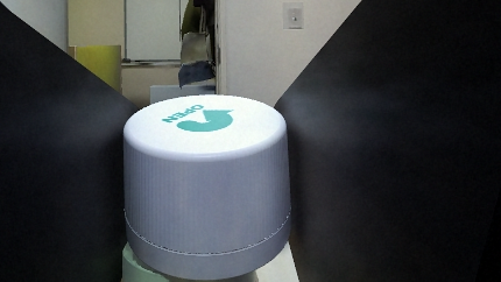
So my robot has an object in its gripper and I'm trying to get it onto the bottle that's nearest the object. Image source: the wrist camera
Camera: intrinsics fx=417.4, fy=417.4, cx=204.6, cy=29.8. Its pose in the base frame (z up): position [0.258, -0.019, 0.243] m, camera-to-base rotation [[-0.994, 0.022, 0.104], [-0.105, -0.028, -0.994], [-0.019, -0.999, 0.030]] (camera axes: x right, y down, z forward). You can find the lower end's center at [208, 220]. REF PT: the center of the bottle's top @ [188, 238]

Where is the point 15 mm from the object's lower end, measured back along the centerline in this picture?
[205, 147]
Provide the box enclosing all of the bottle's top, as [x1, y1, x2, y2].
[121, 211, 255, 275]
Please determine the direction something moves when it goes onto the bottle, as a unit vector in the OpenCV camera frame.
[0.02, 1.00, -0.03]
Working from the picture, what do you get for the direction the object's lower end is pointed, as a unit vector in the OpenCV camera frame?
[0.03, 0.99, 0.16]
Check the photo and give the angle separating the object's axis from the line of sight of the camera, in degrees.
56
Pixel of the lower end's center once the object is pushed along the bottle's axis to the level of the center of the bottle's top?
[208, 238]
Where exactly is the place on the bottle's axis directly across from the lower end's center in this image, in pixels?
[188, 221]
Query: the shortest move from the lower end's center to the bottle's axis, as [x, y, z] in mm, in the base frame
[3.8, 0.4, 0.0]
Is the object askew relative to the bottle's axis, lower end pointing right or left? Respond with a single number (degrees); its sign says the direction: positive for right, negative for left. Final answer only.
1
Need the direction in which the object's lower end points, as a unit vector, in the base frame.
[0.00, -0.19, -0.98]
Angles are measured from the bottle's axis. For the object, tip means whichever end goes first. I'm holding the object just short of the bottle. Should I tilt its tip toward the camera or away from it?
Toward the camera.
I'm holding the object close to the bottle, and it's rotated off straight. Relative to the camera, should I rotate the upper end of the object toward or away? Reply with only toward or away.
away
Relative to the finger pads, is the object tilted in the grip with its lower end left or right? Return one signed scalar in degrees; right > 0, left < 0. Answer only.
0
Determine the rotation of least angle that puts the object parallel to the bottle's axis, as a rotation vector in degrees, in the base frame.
[11, 0, 0]
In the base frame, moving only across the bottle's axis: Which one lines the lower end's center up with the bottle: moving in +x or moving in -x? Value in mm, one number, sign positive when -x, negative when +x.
-3.8
